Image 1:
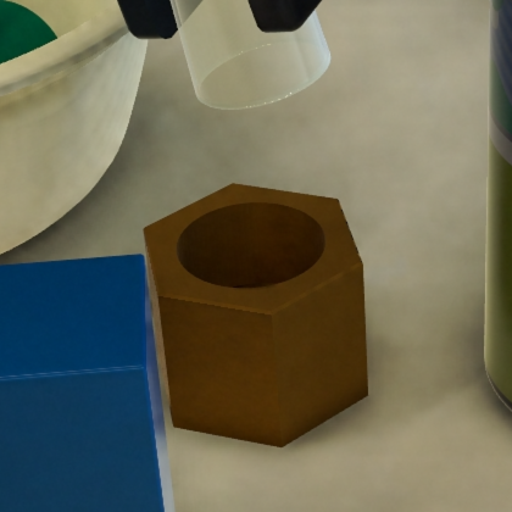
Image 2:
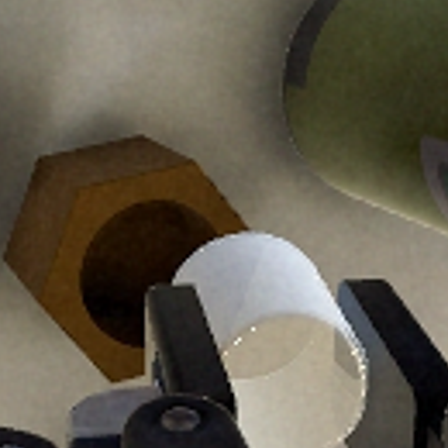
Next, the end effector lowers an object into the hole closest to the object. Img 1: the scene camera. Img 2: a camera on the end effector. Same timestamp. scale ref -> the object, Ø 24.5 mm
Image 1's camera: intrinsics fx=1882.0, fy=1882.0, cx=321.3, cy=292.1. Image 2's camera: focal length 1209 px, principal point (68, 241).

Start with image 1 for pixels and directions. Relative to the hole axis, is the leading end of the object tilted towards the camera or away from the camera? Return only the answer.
Towards
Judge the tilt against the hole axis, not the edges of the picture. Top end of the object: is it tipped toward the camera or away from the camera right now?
away
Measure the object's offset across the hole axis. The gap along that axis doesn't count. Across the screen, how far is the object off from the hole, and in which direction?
5 mm to the right
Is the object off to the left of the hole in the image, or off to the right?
It's off to the right.
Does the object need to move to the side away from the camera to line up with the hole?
No
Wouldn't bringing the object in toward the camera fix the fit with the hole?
Yes
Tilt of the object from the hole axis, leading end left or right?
Right
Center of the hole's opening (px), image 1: (250, 243)
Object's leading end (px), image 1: (263, 74)
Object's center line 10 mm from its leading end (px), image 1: (247, 23)
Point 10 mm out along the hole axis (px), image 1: (247, 198)
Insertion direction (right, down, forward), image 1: [0.04, 0.81, 0.59]
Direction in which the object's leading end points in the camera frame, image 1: [0.25, 0.82, 0.51]
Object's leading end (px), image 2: (245, 309)
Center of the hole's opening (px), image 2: (154, 274)
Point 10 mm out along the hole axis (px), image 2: (172, 290)
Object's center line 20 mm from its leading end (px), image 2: (271, 357)
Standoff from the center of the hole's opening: 35 mm
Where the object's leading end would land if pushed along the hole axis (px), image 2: (170, 254)
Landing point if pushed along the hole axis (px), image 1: (274, 237)
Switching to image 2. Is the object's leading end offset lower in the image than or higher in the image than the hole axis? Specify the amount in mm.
4 mm higher
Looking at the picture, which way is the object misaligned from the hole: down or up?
Up
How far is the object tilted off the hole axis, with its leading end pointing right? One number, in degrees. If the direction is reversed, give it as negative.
+13
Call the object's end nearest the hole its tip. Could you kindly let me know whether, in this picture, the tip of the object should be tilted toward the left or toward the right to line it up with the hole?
The tip should be tilted toward the left.
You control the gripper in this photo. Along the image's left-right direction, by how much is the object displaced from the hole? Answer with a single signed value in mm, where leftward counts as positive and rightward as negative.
-3 mm
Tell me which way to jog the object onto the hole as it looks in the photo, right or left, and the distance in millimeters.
Left, 3 millimeters
